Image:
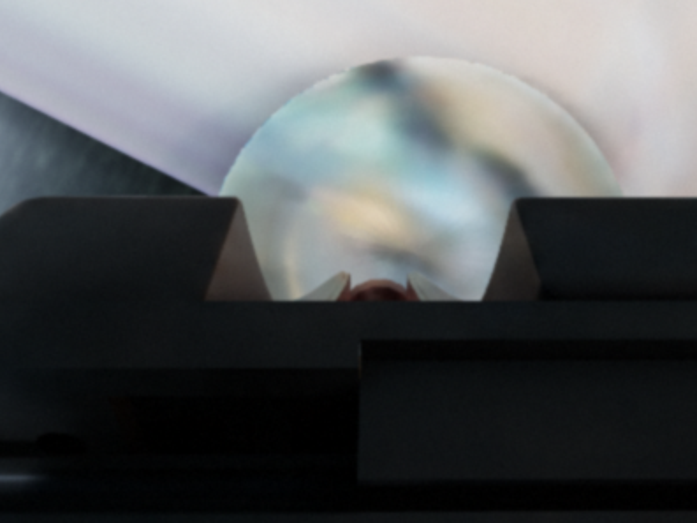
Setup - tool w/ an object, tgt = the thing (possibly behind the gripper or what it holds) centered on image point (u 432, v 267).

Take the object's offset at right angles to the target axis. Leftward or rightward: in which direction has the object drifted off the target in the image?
Leftward

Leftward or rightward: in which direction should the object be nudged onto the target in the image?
Rightward

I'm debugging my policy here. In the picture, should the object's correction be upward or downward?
Upward
